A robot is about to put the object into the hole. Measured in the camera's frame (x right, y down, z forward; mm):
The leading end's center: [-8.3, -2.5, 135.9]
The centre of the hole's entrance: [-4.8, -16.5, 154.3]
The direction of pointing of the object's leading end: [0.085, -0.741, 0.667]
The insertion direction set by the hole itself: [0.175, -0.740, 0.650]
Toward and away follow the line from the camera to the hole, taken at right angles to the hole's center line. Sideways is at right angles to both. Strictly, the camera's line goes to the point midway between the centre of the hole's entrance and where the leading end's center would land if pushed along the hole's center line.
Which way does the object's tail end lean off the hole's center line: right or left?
right
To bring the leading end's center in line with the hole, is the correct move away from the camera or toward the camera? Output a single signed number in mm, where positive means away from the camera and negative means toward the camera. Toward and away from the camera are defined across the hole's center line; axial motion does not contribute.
4.6
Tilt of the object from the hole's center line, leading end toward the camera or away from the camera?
away
